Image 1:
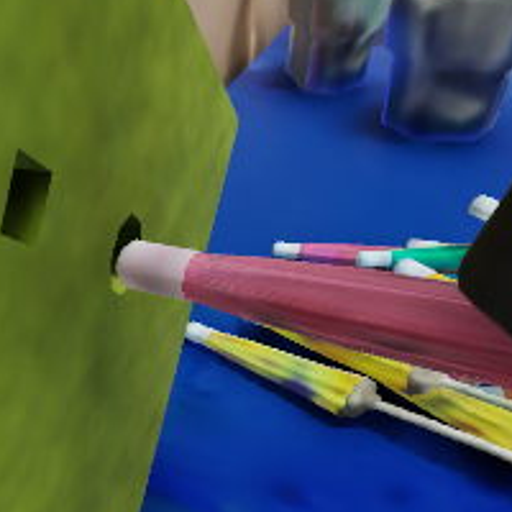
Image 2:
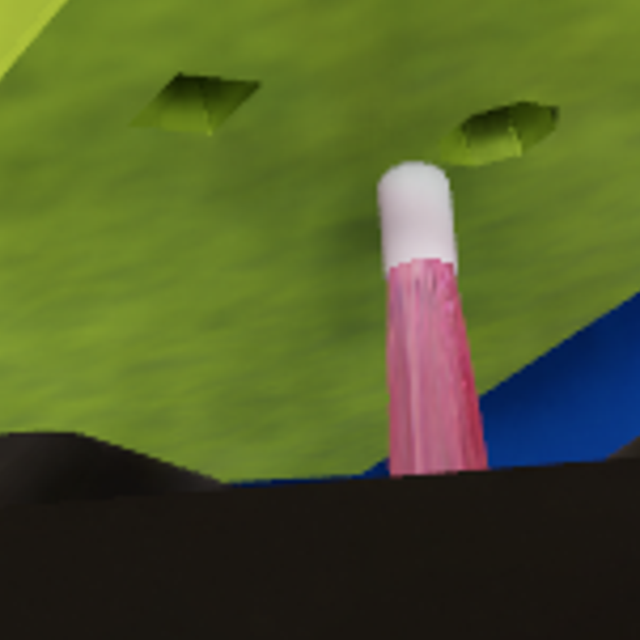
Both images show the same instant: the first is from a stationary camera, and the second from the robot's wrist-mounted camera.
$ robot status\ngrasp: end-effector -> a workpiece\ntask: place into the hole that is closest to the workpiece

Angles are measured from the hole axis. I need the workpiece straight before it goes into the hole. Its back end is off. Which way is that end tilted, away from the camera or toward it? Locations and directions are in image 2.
Toward the camera.
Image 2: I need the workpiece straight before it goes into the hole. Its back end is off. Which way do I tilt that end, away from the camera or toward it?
Away from the camera.
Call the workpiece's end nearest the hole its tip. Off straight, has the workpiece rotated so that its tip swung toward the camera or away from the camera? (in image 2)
Away from the camera
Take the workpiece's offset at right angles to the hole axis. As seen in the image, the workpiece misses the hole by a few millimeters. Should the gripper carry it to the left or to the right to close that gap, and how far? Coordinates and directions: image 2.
To the right, 7 mm
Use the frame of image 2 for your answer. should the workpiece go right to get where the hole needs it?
yes
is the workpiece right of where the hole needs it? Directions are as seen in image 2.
no
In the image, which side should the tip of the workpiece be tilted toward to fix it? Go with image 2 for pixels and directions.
Left
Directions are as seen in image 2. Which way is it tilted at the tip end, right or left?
right
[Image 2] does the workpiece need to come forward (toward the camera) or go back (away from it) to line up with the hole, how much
back, 5 mm
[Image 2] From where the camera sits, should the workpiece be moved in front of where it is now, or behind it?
behind
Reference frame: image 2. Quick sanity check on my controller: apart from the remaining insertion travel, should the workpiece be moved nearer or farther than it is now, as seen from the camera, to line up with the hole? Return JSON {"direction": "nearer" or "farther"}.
{"direction": "farther"}
